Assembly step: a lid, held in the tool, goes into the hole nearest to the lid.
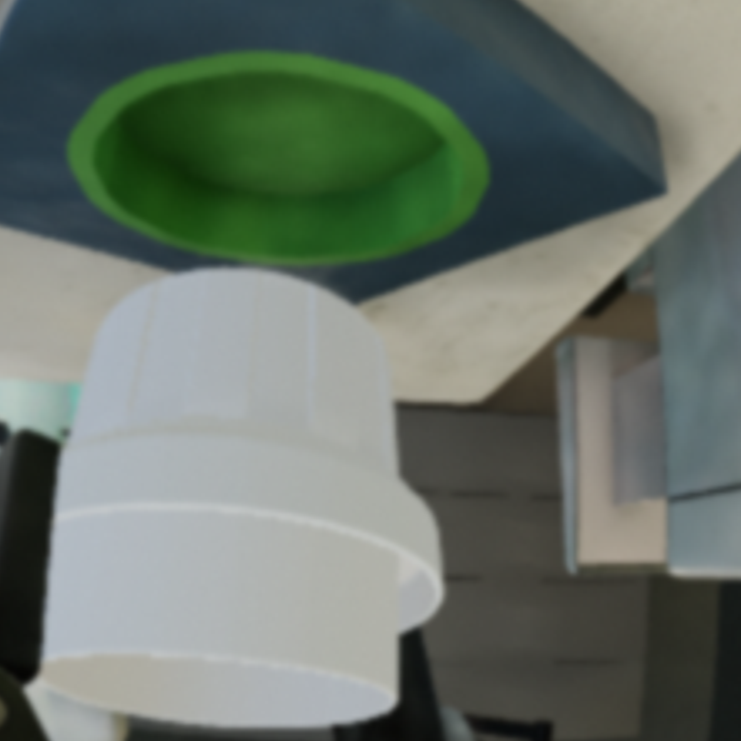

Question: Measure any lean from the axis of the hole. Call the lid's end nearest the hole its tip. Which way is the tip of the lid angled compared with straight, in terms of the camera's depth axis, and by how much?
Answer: Away from the camera, 21°

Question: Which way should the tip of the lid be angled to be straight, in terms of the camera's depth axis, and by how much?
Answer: Toward the camera, 21°

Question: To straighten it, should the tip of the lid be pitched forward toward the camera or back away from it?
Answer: The tip should be pitched forward toward the camera.

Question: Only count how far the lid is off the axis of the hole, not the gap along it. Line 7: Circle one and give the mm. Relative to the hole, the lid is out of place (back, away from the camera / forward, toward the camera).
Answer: Back, away from the camera, 31.9 mm

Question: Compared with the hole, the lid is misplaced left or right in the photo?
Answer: Left
